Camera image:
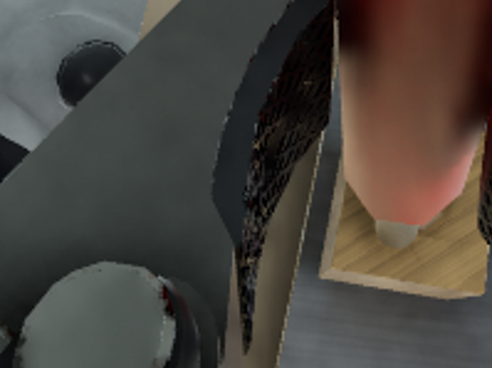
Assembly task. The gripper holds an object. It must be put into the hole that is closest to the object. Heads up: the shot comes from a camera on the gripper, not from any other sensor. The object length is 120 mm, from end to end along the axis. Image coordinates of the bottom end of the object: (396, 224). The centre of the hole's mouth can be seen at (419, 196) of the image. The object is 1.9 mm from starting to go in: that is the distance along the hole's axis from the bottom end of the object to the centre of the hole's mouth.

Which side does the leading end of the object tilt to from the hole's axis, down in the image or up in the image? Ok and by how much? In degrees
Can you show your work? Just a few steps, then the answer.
Leading end at (396, 224)
50 mm back along its center line: (408, 141)
If it were straight, that would be at (448, 188)
The difference has a component of 47.2 px up in the image
At about 7.39 px/mm, that's 47.2 / 7.39 = 6.4 mm
Its back end leans asin(6.4 / 50) = 7° that way, so its leading end points down in the image
Final answer: 7° down
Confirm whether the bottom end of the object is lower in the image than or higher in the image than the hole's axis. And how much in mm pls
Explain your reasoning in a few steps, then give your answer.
Leading end at (396, 224), hole at (419, 196)
Gap along the axis ≈ 1.9 mm
Pushed straight in, it lands at (395, 225)
Its miss has a component of 29.7 px down in the image
Scale that way ≈ 5.58 px/mm
Offset = 29.7 / 5.58 = 5.3 mm
Final answer: 5.3 mm lower
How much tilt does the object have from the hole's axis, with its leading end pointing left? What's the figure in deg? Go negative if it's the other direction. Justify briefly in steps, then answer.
Leading end at (396, 224)
50 mm back along its center line: (408, 141)
If it were straight, that would be at (448, 188)
The difference has a component of 38.8 px left
At about 6.78 px/mm, that's 38.8 / 6.78 = 5.7 mm
Its back end leans asin(5.7 / 50) = 7° that way, so its leading end points right
Final answer: -7
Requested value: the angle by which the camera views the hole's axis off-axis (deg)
12
